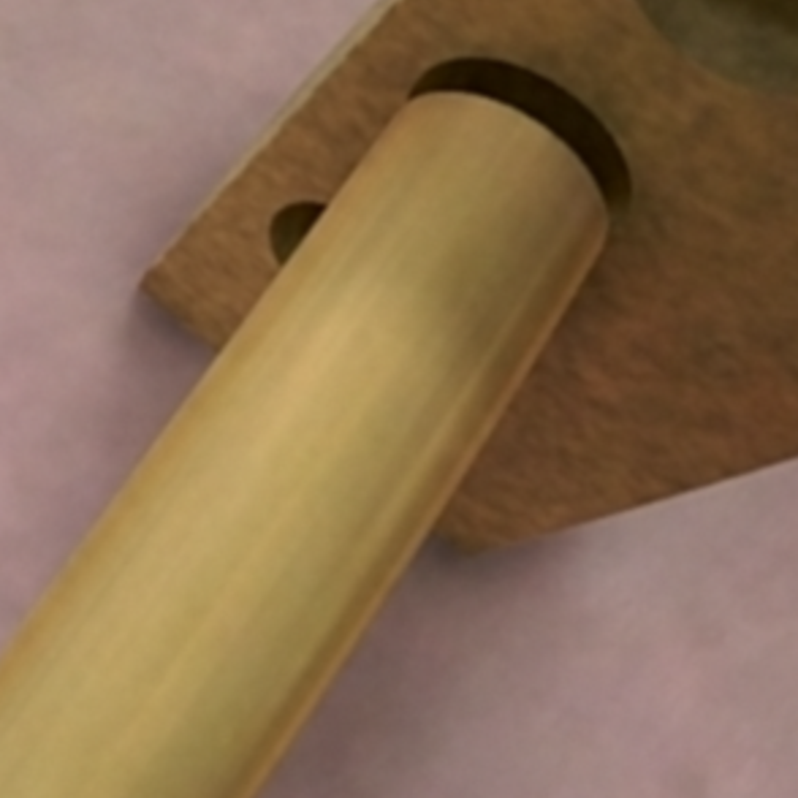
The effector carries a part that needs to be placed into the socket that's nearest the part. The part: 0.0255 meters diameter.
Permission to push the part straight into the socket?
Not yet. Swing the part's tail end 5° nearer to the camera, pivoting on its leading end. Then slide it straight in.
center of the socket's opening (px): (516, 156)
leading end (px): (502, 176)
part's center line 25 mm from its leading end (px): (380, 359)
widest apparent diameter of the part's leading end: 244 px
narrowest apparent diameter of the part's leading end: 131 px
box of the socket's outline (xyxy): [406, 57, 631, 247]
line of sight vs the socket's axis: 52°
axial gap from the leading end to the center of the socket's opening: 3.2 mm
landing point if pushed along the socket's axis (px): (515, 156)
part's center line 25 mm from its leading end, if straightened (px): (385, 351)
